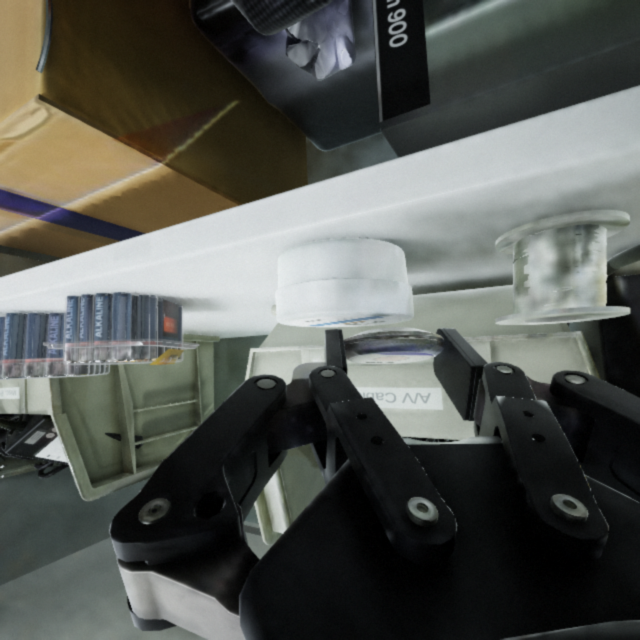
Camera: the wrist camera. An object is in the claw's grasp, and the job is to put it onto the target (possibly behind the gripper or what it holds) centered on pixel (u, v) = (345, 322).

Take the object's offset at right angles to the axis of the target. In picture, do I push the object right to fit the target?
No

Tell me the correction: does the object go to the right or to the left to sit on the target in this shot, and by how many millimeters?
To the left, 18.4 millimeters

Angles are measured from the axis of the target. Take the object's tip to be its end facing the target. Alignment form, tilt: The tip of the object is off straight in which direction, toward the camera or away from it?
The tip is off straight by 8° away from the camera.
